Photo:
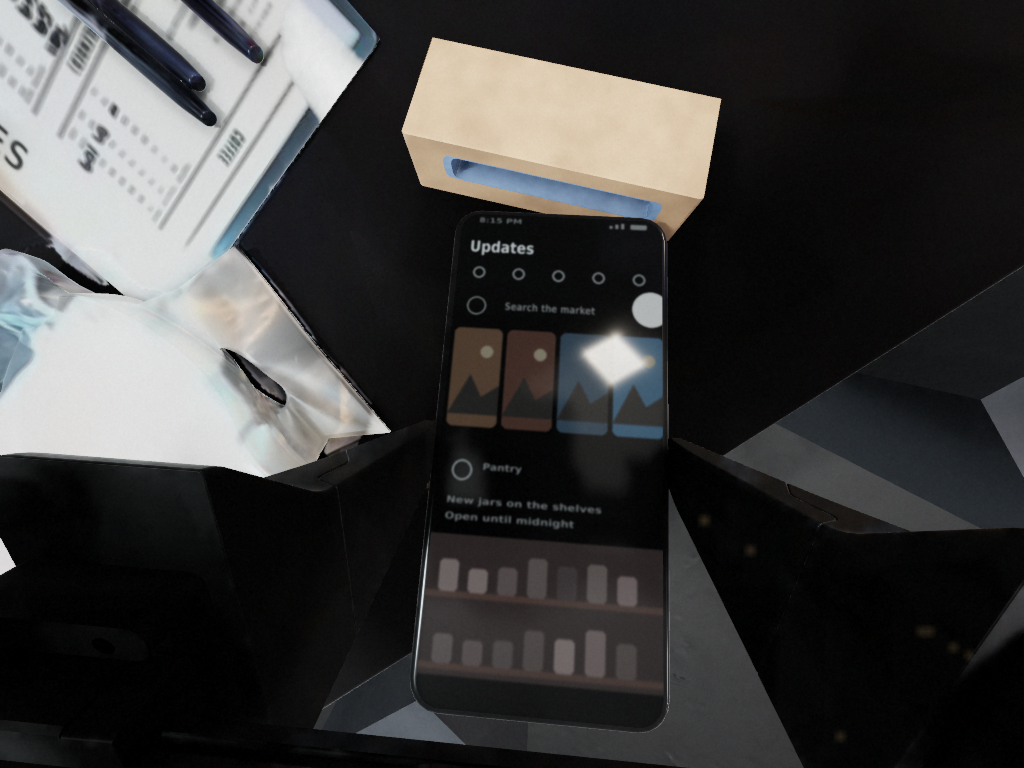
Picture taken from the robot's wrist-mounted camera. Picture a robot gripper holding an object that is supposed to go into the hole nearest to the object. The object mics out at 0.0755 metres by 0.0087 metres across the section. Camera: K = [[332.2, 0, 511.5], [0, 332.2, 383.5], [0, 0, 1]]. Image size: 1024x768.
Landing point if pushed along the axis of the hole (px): (566, 190)
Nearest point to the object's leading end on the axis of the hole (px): (543, 217)

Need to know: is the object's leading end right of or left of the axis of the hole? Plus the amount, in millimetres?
Right, 6.1 mm

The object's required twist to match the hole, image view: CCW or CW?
CW

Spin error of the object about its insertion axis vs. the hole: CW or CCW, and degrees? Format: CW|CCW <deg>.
CCW 1.8
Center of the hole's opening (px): (550, 189)

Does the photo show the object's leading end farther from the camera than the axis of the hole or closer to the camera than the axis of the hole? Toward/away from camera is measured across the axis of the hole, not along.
Closer

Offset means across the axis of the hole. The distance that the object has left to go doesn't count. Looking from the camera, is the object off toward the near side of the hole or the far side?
Near side
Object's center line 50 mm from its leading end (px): (553, 350)
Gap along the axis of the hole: 11.7 mm
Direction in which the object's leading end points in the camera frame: [0.07, -0.99, 0.16]
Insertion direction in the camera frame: [0.24, -0.96, 0.14]
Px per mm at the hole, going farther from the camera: 1.9

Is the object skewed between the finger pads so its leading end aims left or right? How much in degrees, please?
Left, 0.2°

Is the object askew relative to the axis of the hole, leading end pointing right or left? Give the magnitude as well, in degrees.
Left, 9.8°

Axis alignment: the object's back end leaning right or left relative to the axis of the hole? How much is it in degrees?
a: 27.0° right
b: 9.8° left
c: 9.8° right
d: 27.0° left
c
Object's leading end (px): (560, 218)

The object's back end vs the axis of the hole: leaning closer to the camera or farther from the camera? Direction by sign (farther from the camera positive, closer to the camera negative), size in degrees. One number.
-1.0

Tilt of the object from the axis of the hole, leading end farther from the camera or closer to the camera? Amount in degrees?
Farther, 1.0°
